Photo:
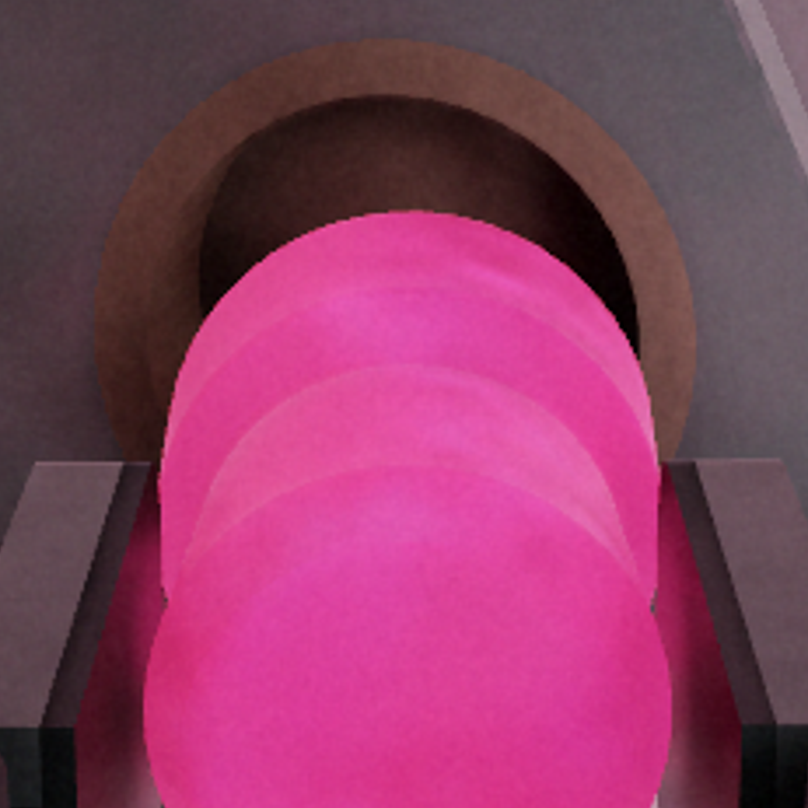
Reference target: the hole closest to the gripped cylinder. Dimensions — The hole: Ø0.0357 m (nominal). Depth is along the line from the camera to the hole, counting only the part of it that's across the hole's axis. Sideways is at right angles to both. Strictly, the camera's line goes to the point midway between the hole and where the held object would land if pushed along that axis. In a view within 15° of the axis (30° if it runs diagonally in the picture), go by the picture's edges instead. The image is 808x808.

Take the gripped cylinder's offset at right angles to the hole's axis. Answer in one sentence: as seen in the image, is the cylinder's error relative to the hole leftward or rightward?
Its error is rightward.
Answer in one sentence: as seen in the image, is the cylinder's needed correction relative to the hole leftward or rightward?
Its needed correction is leftward.
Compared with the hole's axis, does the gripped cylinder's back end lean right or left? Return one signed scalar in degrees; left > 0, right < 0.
-9
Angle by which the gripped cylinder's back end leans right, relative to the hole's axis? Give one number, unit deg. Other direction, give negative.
9
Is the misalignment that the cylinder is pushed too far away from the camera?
Yes
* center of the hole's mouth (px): x=390, y=341
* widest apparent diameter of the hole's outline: 498 px
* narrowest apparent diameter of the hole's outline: 477 px
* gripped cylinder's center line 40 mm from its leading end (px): x=408, y=686
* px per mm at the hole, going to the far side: 13.4
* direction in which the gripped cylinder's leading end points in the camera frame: [0.00, -0.24, 0.97]
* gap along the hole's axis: 0.008 m
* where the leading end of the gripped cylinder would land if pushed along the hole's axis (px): x=426, y=403
